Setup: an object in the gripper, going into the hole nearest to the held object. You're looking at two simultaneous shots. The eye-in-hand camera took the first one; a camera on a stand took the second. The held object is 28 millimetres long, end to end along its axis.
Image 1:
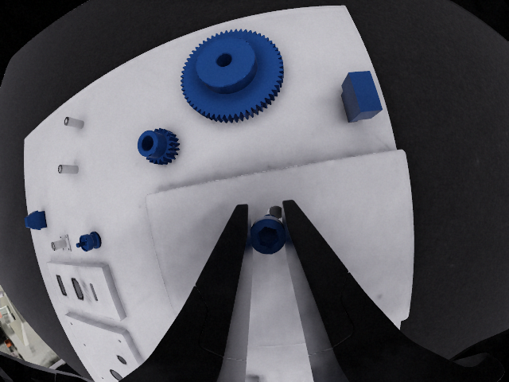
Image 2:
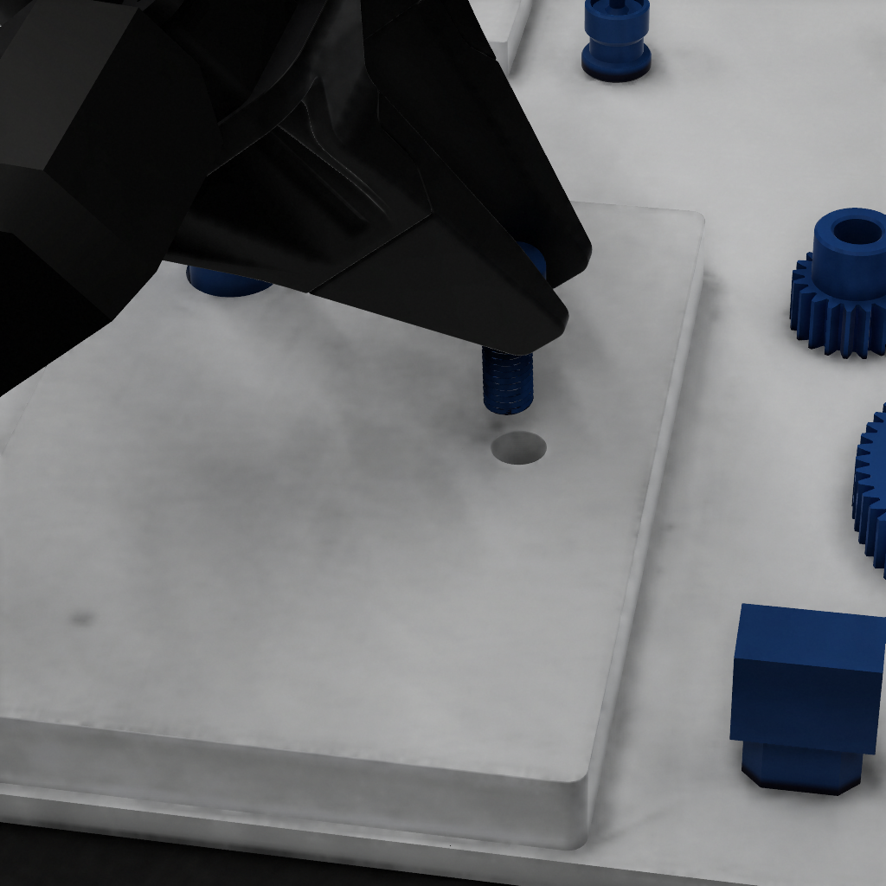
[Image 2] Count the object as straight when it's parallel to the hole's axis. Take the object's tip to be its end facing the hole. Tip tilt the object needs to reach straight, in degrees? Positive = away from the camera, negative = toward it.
-3.7°

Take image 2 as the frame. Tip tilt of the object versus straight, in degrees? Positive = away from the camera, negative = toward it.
+3.7°

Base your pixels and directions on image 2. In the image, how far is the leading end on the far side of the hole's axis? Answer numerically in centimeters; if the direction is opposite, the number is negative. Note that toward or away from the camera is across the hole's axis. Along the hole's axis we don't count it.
0.34

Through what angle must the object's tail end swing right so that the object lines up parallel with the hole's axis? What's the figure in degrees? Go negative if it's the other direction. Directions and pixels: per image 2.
0.6

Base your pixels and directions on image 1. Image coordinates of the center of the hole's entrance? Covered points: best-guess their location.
[275, 214]

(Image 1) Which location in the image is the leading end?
[269, 222]

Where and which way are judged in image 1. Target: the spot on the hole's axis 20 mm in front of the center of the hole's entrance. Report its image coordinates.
[273, 222]

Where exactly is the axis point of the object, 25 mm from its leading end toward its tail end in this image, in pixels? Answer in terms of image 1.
[267, 235]

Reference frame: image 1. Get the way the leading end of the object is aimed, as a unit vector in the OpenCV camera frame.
[0.09, -0.03, 1.00]

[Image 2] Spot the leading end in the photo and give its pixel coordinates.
[508, 400]

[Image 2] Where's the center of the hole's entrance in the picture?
[518, 447]

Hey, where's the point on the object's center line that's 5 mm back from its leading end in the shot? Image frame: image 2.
[507, 376]

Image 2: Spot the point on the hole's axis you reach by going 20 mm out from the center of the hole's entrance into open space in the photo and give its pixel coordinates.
[517, 346]

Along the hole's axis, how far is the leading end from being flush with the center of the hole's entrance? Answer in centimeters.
0.70 cm

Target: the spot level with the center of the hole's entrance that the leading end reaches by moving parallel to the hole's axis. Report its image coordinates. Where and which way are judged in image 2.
[508, 434]

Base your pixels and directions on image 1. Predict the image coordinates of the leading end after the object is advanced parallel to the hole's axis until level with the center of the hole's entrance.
[270, 220]
